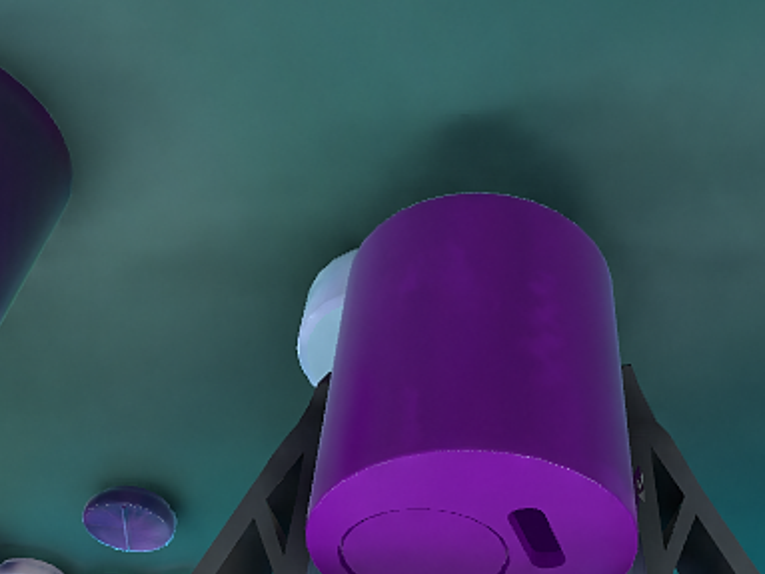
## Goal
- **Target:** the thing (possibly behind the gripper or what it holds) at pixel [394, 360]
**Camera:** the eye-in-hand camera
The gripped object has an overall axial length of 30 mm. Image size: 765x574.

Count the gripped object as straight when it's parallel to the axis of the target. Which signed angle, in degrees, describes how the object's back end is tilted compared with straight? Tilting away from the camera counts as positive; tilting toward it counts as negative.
+1.9°

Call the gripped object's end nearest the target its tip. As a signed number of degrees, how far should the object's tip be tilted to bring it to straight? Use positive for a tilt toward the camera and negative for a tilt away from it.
-1.9°

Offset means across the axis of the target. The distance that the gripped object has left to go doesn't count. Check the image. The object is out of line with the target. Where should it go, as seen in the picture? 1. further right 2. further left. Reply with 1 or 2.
2

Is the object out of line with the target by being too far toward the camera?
Yes

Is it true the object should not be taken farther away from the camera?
No
